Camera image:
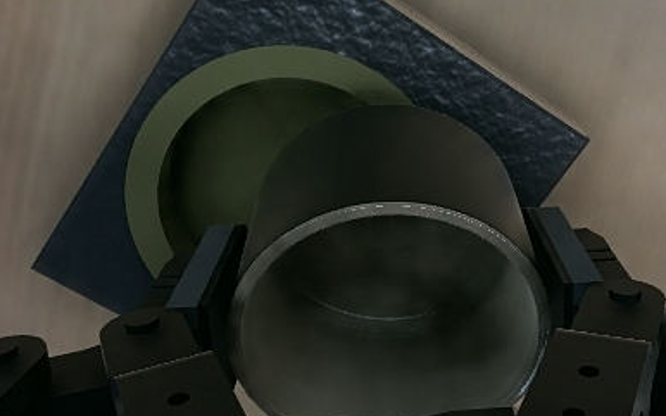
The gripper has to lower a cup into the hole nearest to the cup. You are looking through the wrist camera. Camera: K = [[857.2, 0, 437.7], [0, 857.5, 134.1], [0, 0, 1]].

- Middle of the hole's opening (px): (289, 203)
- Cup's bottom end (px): (387, 218)
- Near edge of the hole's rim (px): (300, 78)
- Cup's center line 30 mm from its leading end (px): (390, 308)
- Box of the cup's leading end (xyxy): [255, 101, 514, 319]
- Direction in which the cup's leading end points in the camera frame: [-0.07, -0.46, 0.88]
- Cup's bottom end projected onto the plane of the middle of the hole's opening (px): (386, 197)
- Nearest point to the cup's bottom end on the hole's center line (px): (284, 224)

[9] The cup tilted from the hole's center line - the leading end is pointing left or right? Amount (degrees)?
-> Left, 1 degree

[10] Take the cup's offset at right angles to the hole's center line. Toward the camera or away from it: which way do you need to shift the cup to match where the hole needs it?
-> Away

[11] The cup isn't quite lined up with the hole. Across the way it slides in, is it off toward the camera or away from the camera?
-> toward

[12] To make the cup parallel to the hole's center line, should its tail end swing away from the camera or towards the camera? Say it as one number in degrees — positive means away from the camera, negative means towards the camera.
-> -10

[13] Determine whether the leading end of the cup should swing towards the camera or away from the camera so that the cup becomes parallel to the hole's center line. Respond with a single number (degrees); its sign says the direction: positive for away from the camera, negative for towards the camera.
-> 10
